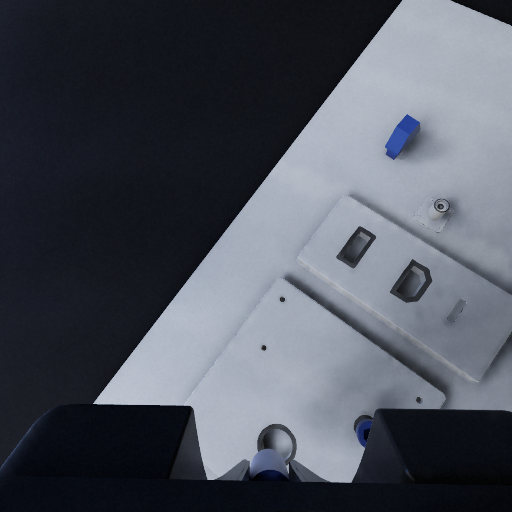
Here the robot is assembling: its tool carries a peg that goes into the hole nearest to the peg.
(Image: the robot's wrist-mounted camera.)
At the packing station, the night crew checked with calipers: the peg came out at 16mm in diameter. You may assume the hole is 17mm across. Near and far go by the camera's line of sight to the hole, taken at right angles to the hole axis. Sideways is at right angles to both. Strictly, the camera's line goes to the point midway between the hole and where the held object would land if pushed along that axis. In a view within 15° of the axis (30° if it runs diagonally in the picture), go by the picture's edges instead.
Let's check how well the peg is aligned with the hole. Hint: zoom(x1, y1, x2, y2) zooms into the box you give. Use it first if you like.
zoom(210, 410, 310, 510)
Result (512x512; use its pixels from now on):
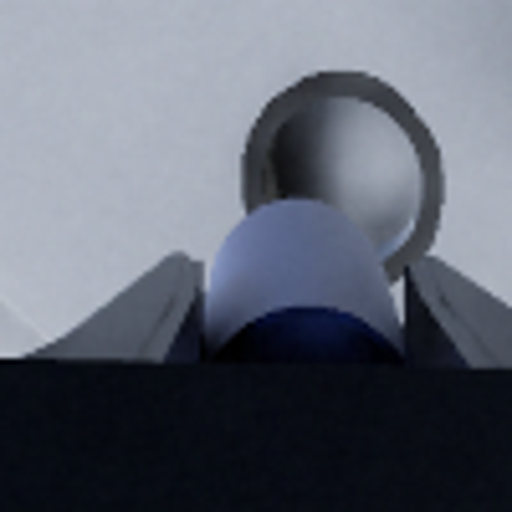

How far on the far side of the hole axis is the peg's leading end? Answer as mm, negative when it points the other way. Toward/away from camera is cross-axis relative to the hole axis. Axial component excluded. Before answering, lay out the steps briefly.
Leading end at [297, 299], hole at [342, 183]
Gap along the axis ≈ 36.2 mm
Pushed straight in, it lands at [341, 190]
Its miss has a component of 5.9 px away from the camera
Scale that way ≈ 9.89 px/mm
Offset = 5.9 / 9.89 = 0.6 mm
=> 0.6

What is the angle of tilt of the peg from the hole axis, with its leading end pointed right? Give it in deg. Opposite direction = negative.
-5

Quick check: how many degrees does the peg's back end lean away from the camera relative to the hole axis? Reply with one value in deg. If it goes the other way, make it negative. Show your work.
Leading end at [297, 299]
20 mm back along its center line: [301, 348]
If it were straight, that would be at [264, 380]
The difference has a component of 44.6 px toward the camera
At about 13.62 px/mm, that's 44.6 / 13.62 = 3.3 mm
Its back end leans asin(3.3 / 20) = 9° that way, so its leading end points away from the camera
=> -9
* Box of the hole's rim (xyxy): [262, 96, 422, 272]
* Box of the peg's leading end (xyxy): [207, 198, 388, 402]
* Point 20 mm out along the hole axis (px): [320, 238]
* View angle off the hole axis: 15 degrees
